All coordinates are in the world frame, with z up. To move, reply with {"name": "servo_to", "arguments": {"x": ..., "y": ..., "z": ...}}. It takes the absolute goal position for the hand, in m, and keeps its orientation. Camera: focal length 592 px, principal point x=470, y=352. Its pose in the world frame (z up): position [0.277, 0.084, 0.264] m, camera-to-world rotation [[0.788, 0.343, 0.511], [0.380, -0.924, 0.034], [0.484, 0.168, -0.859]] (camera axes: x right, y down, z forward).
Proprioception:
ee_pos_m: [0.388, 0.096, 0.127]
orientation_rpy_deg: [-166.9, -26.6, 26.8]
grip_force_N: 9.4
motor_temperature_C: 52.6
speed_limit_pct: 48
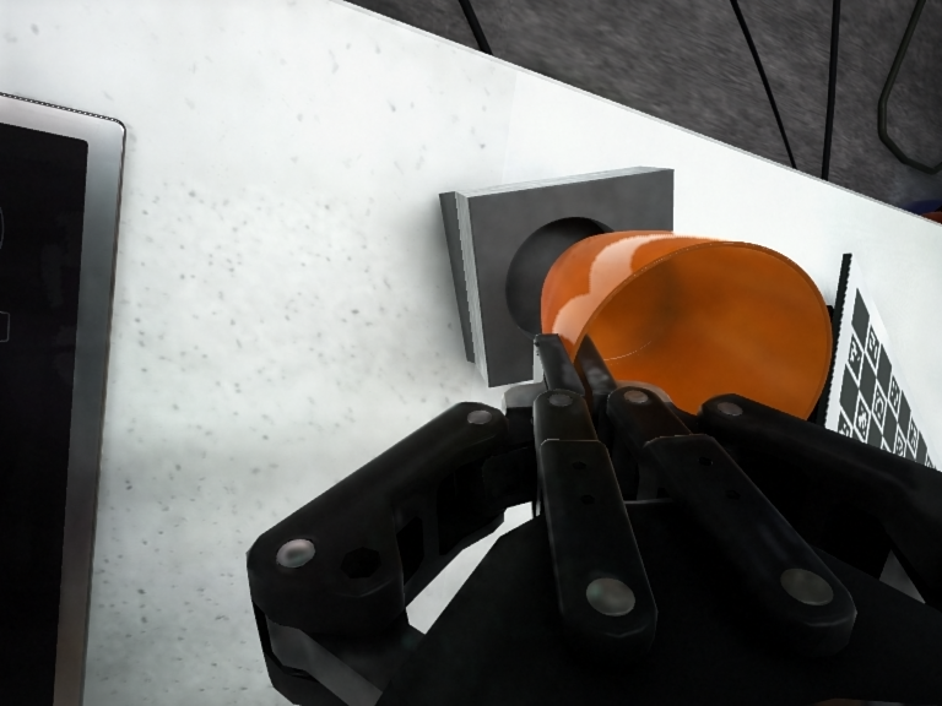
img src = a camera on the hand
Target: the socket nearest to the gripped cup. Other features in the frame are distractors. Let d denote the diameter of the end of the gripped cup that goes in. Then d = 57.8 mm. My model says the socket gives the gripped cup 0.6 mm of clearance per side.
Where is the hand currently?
[0.388, 0.096, 0.127]
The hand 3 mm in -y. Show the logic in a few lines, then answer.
Now at [0.388, 0.096, 0.127]
Move by [0.000, -0.003, 0.000]
x: 0.388 + 0.000 = 0.388
y: 0.096 - 0.003 = 0.093
z: 0.127 + 0.000 = 0.127
Final answer: {"name": "servo_to", "arguments": {"x": 0.388, "y": 0.093, "z": 0.127}}
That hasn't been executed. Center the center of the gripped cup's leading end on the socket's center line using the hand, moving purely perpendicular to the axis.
{"name": "servo_to", "arguments": {"x": 0.387, "y": 0.093, "z": 0.126}}
